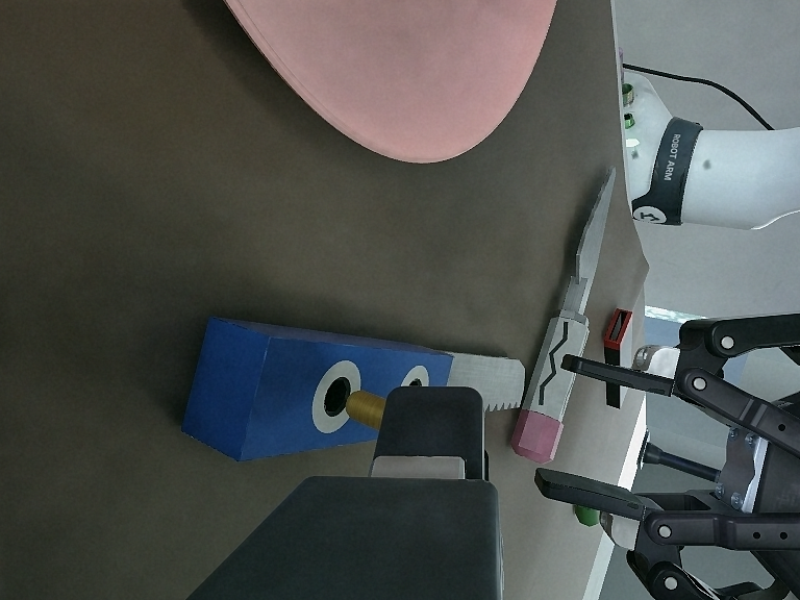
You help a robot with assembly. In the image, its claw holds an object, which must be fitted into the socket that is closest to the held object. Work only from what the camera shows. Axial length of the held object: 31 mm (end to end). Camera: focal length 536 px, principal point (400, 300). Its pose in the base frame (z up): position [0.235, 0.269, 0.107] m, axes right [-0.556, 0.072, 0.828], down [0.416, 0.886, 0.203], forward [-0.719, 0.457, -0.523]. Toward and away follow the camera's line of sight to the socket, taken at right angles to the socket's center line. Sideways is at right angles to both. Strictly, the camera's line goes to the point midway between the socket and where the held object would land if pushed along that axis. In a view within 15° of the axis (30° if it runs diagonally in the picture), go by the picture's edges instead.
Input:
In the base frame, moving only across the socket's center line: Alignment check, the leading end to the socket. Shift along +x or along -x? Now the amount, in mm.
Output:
4.4 mm -x

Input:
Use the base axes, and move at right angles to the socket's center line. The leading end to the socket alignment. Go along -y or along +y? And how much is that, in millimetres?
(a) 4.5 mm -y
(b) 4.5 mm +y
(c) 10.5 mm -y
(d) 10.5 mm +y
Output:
b

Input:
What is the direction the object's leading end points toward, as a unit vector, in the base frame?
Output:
[-0.02, -0.01, -1.00]

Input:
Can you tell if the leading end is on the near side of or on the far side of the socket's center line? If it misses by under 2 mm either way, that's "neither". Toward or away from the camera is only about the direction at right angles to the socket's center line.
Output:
Near side

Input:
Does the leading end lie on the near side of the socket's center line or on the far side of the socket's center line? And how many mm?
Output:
6.3 mm to the near side

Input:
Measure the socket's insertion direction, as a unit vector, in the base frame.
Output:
[0.00, 0.00, -1.00]

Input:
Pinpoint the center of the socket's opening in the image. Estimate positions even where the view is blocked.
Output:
(337, 396)

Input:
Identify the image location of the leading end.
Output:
(352, 402)

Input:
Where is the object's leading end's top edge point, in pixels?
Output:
(357, 388)

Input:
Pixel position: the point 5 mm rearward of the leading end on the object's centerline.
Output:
(367, 408)

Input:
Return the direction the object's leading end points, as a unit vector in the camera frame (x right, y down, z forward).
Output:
[-0.82, -0.22, 0.53]

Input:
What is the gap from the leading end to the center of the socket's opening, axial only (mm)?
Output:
9.4

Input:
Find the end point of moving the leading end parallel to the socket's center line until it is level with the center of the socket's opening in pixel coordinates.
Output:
(325, 391)

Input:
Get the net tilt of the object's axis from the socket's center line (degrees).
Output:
1
